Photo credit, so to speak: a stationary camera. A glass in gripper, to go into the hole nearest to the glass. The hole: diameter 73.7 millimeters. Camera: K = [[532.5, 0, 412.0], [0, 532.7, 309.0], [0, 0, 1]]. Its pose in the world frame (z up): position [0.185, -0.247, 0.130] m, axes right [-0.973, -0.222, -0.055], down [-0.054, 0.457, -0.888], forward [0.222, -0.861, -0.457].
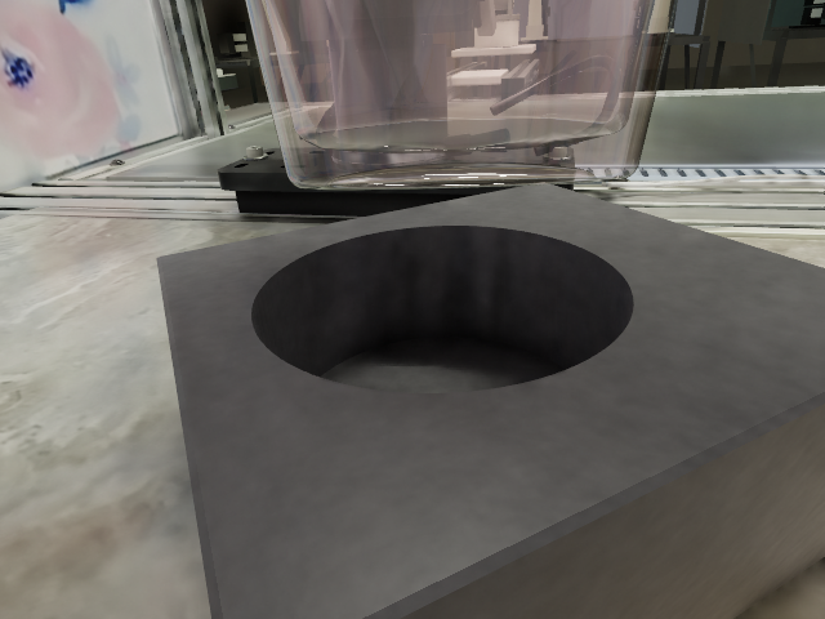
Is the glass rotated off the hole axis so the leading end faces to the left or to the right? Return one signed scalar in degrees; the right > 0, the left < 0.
-1
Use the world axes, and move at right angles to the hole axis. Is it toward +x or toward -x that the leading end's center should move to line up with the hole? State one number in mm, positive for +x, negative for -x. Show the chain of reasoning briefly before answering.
Move to the right ≈ -4.4 mm, along [-0.98, -0.17, 0.00]
Move further from the camera ≈ -0.6 mm, along [0.17, -0.98, 0.00]
x: -4.4 × -0.98 + -0.6 × 0.17 = 4.2 mm
Answer: 4.2
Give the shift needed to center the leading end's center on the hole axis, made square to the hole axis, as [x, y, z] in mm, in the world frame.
[4.2, 1.3, 0.0]
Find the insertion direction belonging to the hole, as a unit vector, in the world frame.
[0.00, 0.00, -1.00]
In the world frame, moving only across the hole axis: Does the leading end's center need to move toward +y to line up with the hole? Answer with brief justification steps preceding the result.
Move to the right ≈ -4.4 mm, along [-0.98, -0.17, 0.00]
Move further from the camera ≈ -0.6 mm, along [0.17, -0.98, 0.00]
y: -4.4 × -0.17 + -0.6 × -0.98 = 1.3 mm
Answer: Yes
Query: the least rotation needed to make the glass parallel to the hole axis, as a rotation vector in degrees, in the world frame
[-15, -2, 0]
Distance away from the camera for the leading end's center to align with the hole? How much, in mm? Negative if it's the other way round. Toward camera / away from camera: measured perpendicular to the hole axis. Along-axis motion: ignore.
-0.6
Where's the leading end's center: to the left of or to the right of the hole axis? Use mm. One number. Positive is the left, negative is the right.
-4.4
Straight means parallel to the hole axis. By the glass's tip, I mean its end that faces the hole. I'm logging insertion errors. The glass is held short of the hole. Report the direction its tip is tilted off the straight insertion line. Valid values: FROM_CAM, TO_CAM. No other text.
TO_CAM
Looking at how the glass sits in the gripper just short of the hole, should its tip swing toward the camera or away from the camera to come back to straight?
Its tip should swing 16° away from the camera.
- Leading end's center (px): (458, 185)
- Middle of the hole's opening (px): (438, 284)
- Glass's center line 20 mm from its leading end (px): (457, 70)
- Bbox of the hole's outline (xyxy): [252, 225, 633, 393]
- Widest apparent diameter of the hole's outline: 381 px
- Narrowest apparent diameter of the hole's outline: 166 px
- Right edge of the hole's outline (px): (624, 278)
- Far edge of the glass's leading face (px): (455, 188)
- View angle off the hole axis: 65°
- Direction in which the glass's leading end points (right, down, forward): [0.03, 0.98, 0.20]
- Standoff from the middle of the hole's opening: 19.8 mm
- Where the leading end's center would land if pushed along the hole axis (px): (459, 282)
